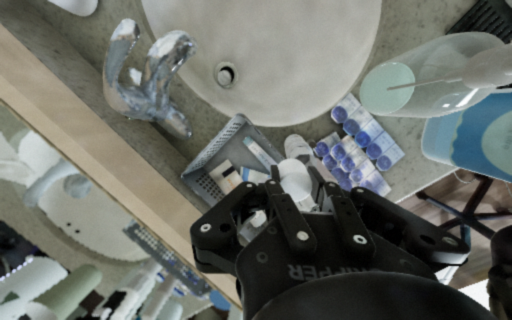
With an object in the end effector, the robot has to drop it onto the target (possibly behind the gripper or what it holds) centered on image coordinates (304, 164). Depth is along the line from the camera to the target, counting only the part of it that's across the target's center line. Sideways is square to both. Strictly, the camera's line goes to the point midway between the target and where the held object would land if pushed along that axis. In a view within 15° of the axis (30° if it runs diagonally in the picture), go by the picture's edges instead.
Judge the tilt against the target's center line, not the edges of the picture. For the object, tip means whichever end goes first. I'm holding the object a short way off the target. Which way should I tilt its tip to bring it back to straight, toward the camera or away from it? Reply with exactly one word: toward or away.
away
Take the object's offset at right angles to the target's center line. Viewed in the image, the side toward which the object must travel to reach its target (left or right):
Right
